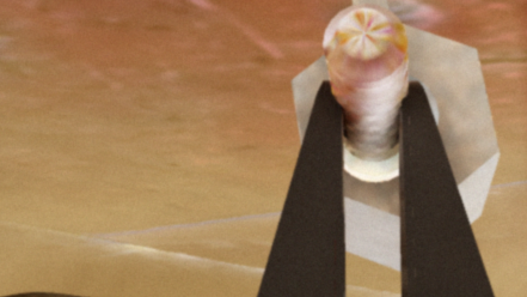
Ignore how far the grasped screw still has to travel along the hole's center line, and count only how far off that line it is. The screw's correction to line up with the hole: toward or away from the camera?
Away
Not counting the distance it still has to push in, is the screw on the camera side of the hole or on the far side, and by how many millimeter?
On the camera side, 3.1 mm.
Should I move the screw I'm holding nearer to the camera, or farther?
I should move it farther.
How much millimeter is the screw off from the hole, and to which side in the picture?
1.5 mm to the left
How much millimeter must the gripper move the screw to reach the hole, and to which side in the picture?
1.5 mm to the right
